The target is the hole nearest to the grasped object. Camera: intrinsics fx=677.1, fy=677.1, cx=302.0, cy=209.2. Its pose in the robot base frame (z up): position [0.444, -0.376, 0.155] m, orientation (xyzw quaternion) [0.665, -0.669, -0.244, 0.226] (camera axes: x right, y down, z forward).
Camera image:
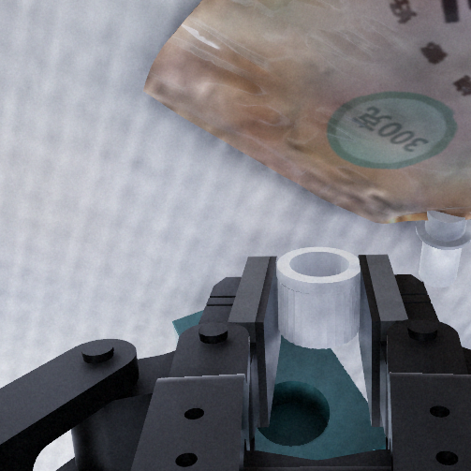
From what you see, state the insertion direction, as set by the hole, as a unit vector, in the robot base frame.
[-1.00, 0.00, 0.00]
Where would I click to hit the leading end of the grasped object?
[318, 328]
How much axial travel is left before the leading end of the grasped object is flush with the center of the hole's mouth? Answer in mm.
33 mm
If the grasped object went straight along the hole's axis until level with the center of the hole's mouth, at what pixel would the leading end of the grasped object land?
[318, 413]
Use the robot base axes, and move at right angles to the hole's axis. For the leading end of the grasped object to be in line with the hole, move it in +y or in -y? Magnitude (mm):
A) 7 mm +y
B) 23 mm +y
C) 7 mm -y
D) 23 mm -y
A
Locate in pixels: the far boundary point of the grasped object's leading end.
[317, 309]
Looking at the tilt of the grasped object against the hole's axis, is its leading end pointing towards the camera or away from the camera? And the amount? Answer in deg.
towards, 18 deg
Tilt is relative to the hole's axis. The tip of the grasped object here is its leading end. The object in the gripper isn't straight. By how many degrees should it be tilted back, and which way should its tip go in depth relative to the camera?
18°, tip away from the camera
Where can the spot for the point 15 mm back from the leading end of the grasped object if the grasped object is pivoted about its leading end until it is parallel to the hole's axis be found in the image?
[318, 282]
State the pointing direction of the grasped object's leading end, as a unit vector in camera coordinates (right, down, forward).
[0.00, 0.94, 0.35]
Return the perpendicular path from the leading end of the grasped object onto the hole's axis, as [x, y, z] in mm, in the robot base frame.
[0.0, 7.0, -0.3]
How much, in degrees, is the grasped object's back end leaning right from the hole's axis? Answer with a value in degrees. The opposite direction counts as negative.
+1
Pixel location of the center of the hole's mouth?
[291, 412]
